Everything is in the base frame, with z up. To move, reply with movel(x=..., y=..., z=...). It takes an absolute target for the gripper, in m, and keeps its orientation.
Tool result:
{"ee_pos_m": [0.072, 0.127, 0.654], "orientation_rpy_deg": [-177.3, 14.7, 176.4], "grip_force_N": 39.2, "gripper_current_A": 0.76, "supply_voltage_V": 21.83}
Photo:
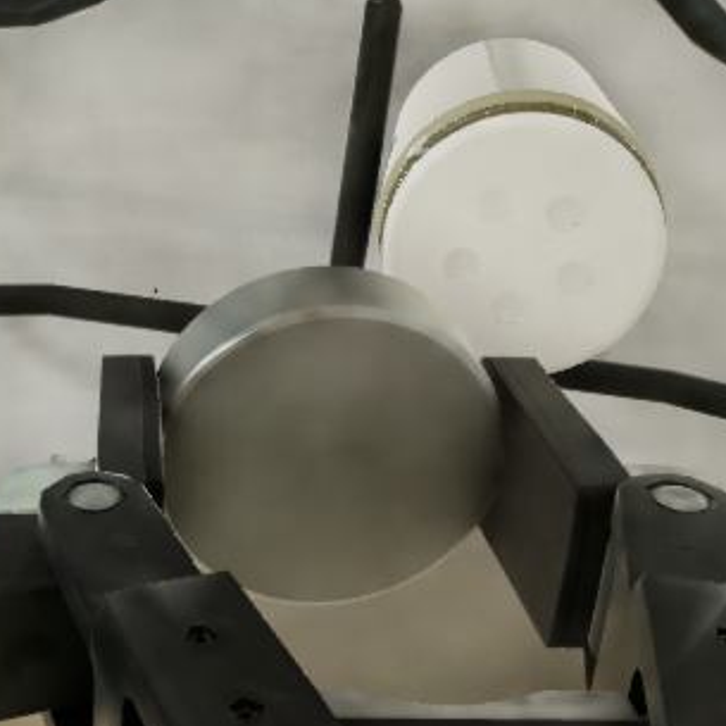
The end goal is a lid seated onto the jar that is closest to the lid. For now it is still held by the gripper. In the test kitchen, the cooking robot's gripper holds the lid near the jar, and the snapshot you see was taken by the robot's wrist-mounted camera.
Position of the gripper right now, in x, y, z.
[0.072, 0.127, 0.654]
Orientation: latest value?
[-177.3, 14.7, 176.4]
